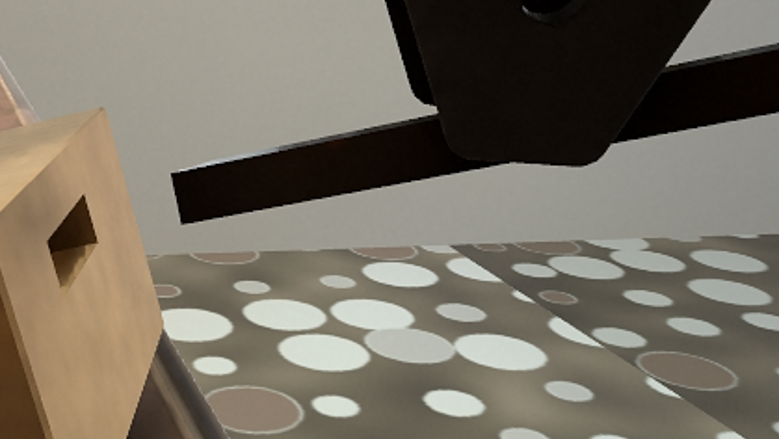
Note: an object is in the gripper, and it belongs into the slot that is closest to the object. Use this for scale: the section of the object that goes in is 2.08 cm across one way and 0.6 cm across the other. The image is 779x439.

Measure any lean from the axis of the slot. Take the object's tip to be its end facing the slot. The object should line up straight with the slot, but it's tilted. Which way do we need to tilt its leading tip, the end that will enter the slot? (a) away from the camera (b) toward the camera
b
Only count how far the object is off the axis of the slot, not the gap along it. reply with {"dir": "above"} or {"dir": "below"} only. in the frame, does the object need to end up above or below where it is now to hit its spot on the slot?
{"dir": "below"}
